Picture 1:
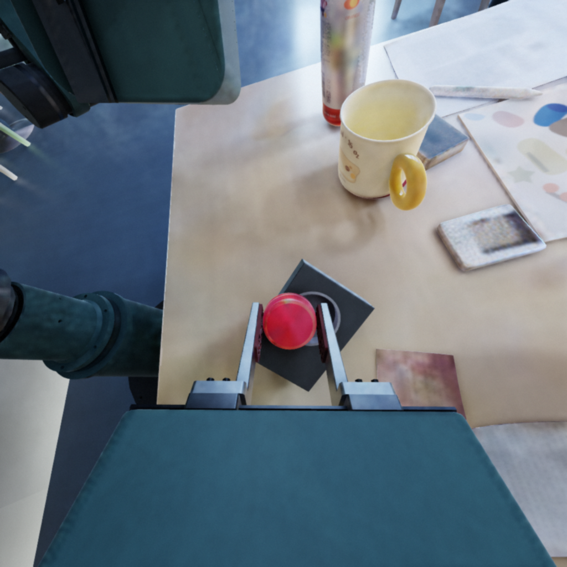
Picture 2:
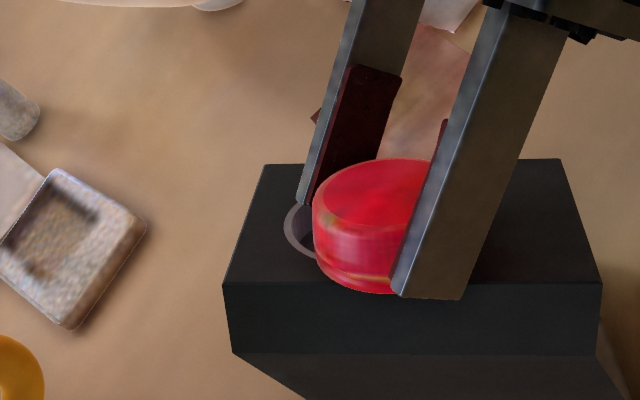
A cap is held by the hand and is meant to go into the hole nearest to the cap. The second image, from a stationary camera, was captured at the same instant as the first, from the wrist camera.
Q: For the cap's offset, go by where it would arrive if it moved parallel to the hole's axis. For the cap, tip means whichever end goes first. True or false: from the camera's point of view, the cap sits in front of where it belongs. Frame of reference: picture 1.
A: True

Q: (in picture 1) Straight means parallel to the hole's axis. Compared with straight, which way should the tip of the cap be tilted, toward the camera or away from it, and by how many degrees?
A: Toward the camera, 3°

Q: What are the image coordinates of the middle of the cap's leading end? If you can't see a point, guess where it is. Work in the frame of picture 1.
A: (289, 317)

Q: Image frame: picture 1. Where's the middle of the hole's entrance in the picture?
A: (311, 319)

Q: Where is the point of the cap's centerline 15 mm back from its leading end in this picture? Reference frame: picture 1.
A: (289, 324)

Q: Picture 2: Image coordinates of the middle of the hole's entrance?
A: (367, 219)

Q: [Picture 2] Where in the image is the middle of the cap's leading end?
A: (394, 247)

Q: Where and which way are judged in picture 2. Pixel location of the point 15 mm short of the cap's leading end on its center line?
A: (389, 197)

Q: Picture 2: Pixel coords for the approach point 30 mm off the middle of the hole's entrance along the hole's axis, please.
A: (362, 121)

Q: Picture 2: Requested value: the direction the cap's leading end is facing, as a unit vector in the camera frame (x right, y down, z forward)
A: [0.12, 0.86, 0.49]

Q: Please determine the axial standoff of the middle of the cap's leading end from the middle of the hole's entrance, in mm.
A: 1 mm

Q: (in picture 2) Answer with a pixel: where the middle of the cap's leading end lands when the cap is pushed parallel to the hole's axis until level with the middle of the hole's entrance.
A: (394, 250)

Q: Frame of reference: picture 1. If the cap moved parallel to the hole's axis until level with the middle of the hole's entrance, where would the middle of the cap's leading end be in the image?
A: (289, 317)

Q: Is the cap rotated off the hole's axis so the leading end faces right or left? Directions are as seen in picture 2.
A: right

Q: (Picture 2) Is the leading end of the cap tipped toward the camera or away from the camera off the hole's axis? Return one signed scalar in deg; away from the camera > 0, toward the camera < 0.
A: +1
